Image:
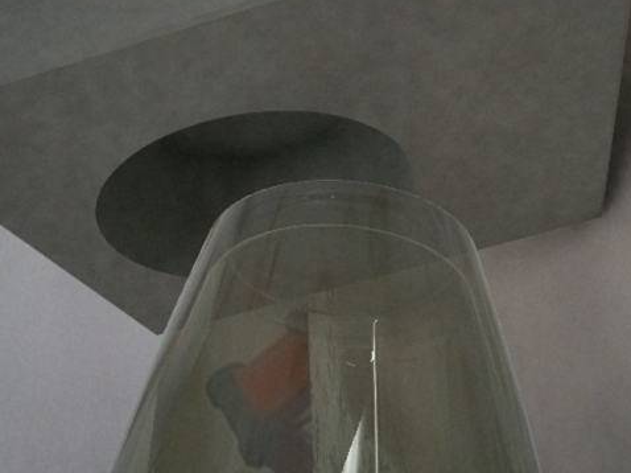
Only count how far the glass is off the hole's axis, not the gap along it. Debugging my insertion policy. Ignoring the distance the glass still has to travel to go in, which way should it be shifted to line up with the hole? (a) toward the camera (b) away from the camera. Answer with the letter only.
b
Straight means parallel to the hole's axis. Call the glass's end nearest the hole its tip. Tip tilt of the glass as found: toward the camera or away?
As found, the tip is tilted 5° away from the camera.
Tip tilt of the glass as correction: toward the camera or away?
As correction, the tip should be tilted 5° toward the camera.
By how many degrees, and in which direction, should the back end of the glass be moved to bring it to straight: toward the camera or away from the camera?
5°, away from the camera
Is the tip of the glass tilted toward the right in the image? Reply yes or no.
yes
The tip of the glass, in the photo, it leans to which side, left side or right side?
right
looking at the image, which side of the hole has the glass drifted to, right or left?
right
